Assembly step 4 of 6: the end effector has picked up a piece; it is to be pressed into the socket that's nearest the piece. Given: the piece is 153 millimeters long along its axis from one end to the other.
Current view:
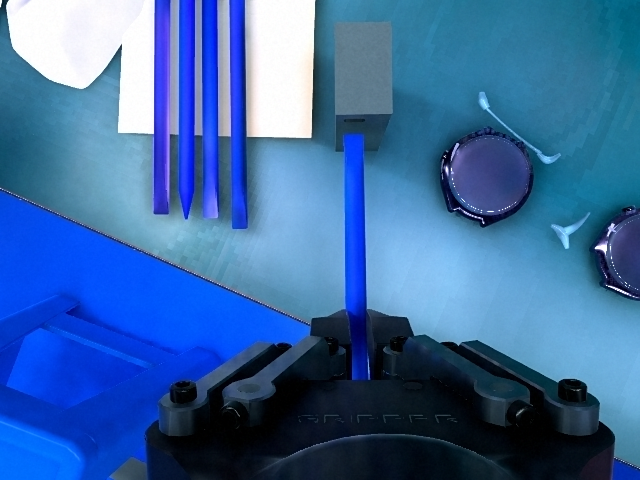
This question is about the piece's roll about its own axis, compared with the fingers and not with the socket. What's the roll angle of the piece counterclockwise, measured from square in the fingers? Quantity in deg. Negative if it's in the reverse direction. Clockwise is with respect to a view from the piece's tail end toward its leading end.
2

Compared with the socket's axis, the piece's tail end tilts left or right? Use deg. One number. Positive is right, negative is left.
0

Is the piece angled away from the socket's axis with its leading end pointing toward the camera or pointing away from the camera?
away

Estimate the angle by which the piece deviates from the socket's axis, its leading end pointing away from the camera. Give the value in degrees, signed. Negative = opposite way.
13
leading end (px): (353, 134)
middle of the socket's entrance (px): (354, 120)
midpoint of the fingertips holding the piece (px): (355, 315)
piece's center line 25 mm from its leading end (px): (354, 190)
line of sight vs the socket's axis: 76°
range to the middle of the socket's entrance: 25.3 cm
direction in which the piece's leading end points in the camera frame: [0.00, -0.96, 0.27]
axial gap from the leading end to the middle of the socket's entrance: 5 mm
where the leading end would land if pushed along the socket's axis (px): (353, 121)
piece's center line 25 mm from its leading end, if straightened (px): (354, 193)
